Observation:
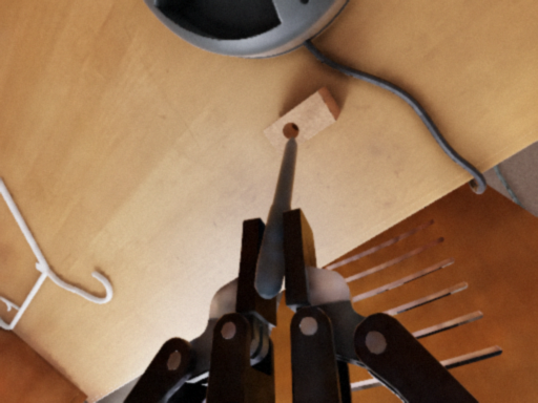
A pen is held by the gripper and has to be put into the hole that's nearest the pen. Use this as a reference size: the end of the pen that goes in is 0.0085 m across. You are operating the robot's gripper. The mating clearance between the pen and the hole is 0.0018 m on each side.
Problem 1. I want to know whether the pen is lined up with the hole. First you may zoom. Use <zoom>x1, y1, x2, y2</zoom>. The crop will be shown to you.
<zoom>240, 90, 350, 200</zoom>
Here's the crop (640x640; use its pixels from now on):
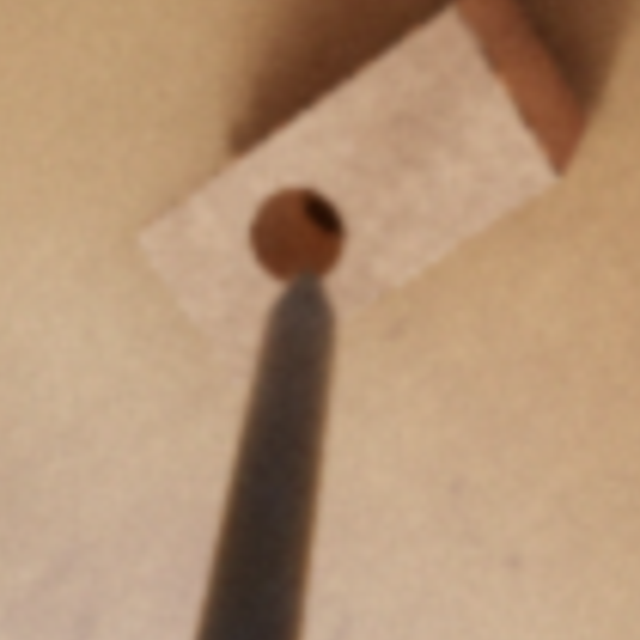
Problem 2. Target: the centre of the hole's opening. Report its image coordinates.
[296, 236]
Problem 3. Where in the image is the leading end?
[309, 278]
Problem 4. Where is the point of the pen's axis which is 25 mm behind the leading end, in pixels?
[295, 358]
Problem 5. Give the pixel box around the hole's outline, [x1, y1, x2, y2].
[249, 187, 344, 284]
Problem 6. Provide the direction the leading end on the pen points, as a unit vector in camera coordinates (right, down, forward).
[0.13, -0.53, 0.84]
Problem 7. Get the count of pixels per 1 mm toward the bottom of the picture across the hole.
8.0
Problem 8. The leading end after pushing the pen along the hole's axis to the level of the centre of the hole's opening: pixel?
[324, 262]
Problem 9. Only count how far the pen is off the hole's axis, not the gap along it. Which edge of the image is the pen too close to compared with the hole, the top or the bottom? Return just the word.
bottom
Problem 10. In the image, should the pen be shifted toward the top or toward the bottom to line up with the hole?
Toward the top
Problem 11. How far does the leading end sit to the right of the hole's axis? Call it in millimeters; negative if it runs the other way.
4
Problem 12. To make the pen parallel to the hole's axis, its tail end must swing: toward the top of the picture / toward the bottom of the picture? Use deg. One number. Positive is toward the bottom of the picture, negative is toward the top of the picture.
-7
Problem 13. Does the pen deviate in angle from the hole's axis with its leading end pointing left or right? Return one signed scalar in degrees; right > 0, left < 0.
-9
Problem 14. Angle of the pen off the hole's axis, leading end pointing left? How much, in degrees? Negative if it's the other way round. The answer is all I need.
9
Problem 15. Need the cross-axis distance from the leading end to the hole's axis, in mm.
5 mm
